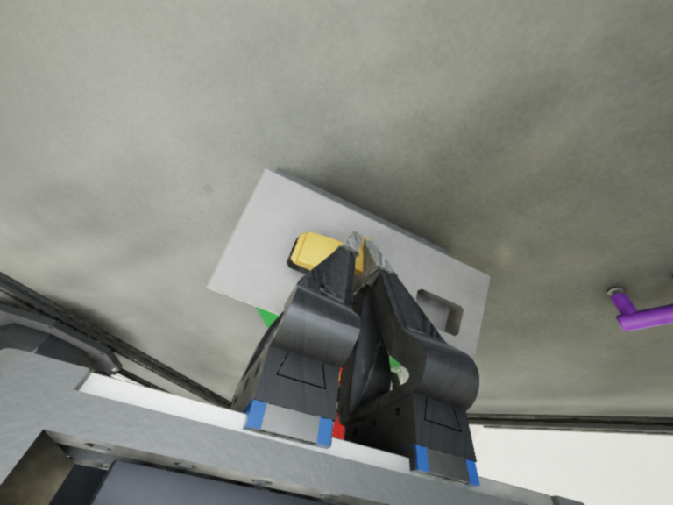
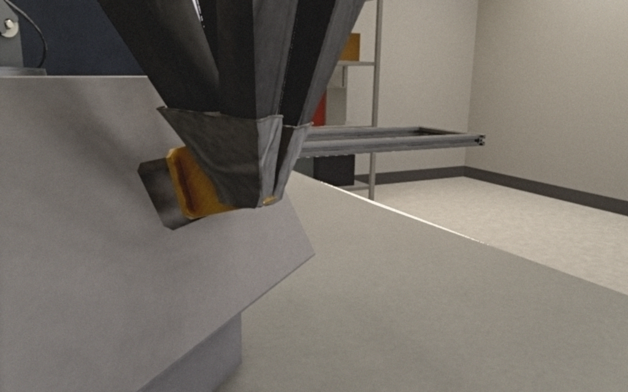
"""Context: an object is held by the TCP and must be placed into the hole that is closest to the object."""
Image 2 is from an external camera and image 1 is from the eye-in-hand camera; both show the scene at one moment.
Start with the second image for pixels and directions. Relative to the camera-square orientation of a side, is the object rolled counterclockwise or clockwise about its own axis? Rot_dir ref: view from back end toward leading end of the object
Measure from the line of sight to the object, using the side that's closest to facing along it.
counterclockwise
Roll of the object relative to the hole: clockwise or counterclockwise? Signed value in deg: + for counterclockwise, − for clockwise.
0
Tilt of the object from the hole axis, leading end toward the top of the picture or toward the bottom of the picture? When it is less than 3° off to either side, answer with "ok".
up
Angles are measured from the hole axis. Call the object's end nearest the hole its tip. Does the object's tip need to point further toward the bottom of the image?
Yes
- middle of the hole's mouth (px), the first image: [320, 262]
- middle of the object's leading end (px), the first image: [324, 259]
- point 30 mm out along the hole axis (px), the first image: [336, 251]
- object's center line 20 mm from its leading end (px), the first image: [339, 244]
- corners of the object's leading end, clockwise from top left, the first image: [300, 232], [355, 257], [347, 286], [289, 261]
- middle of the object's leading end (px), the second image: [213, 174]
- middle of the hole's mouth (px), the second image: [191, 185]
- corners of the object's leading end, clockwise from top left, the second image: [162, 151], [238, 135], [254, 193], [183, 222]
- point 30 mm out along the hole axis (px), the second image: [278, 138]
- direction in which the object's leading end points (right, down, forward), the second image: [-0.87, 0.17, 0.47]
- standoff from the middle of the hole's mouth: 8.1 mm
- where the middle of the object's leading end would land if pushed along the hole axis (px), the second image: [192, 186]
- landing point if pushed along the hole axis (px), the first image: [320, 261]
